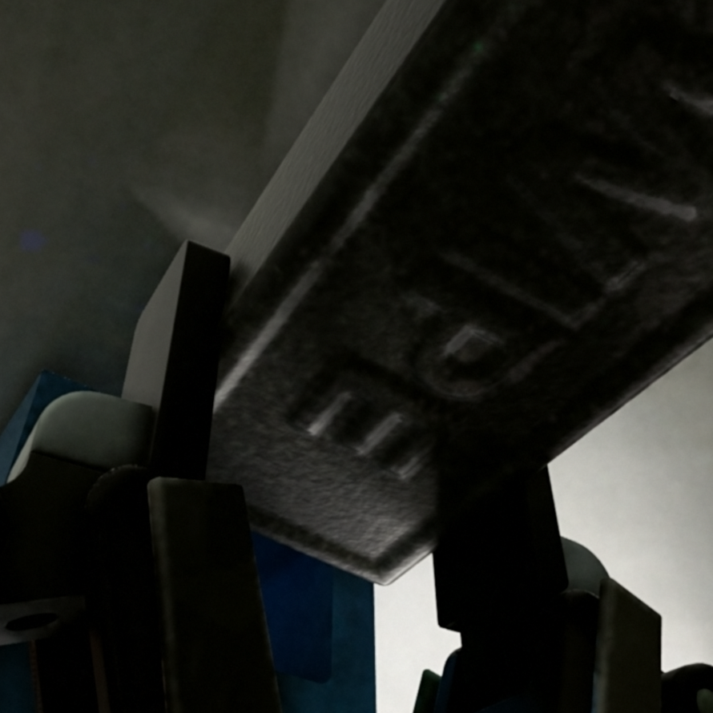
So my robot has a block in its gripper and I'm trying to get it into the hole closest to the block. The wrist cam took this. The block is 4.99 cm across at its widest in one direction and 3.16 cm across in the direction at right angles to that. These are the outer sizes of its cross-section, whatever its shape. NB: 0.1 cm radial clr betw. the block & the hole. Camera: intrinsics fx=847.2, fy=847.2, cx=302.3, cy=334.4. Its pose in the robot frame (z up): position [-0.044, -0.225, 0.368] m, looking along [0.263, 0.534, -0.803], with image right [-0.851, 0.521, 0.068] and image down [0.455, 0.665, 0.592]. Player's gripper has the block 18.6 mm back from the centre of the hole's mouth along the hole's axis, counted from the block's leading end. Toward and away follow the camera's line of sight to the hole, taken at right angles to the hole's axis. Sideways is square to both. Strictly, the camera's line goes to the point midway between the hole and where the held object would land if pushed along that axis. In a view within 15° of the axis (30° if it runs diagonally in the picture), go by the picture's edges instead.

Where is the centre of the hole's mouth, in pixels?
[213, 557]

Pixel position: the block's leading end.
[271, 464]

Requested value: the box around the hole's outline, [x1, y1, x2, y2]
[54, 432, 333, 687]

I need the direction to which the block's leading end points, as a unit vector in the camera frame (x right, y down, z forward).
[-0.49, 0.61, 0.63]

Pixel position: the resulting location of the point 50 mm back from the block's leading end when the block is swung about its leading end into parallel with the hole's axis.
[457, 293]

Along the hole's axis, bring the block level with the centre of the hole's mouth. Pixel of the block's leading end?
[220, 511]

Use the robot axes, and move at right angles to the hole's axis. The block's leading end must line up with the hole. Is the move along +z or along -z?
+z

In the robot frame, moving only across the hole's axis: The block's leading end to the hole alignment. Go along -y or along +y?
+y

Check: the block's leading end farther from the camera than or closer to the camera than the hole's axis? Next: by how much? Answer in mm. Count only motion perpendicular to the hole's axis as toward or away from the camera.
farther, 8.1 mm

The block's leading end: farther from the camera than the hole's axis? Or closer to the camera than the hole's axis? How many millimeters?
farther, 8.1 mm

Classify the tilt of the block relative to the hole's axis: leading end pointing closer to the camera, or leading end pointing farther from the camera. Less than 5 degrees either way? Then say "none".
none

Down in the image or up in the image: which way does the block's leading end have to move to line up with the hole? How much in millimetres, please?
down, 5.5 mm

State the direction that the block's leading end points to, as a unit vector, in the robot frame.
[0.86, 0.48, -0.18]

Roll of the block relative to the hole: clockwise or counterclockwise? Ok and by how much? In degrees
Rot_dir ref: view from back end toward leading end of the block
clockwise, 6 degrees

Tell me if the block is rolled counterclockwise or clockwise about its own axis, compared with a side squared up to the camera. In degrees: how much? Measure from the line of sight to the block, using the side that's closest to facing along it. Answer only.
counterclockwise, 25 degrees

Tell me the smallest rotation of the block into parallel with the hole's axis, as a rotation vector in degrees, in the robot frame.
[-1, 1, -3]

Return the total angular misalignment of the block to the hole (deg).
4 degrees
